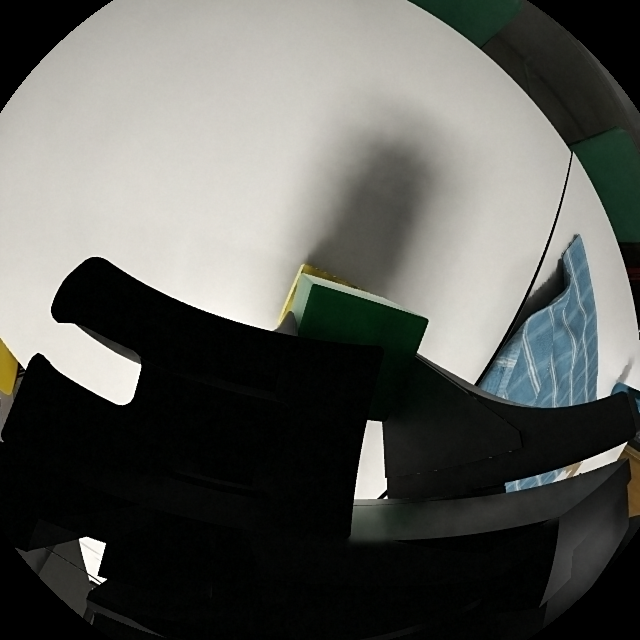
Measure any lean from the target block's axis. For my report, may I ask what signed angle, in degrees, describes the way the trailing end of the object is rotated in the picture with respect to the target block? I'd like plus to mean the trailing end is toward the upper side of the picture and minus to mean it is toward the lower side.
-3°
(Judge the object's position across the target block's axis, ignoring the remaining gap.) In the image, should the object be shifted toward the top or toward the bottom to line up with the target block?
Toward the top
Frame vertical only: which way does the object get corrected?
Toward the top
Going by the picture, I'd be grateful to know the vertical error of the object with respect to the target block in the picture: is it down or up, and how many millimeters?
Down, 3.5 mm
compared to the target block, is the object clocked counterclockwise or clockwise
counterclockwise
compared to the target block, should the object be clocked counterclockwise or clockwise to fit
clockwise
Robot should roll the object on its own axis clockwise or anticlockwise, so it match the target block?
clockwise
